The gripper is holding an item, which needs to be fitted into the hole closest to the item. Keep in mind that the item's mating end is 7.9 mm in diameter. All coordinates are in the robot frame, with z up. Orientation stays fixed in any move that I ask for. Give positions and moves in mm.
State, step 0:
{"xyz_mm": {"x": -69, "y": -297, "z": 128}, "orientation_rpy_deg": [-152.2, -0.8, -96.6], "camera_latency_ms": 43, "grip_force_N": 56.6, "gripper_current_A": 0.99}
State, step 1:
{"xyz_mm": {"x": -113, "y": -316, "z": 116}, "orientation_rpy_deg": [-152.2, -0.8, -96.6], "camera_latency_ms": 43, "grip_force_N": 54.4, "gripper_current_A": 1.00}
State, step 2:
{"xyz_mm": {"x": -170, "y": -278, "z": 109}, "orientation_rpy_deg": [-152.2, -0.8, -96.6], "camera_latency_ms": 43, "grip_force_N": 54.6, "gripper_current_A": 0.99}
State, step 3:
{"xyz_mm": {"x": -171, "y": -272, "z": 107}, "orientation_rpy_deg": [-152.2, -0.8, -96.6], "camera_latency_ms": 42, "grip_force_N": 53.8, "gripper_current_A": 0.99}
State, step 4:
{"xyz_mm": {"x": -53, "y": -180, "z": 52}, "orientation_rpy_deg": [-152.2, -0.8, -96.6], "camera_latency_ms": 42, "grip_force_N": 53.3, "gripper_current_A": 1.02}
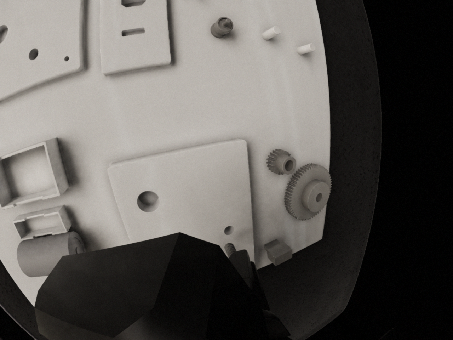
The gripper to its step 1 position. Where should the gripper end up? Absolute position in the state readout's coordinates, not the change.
{"x": -113, "y": -316, "z": 116}
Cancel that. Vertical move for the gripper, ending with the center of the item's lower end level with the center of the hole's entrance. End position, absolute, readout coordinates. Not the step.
{"x": -53, "y": -180, "z": 39}
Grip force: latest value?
53.3 N
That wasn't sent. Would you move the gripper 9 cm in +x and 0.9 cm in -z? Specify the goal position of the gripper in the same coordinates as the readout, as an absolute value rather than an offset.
{"x": 37, "y": -180, "z": 43}
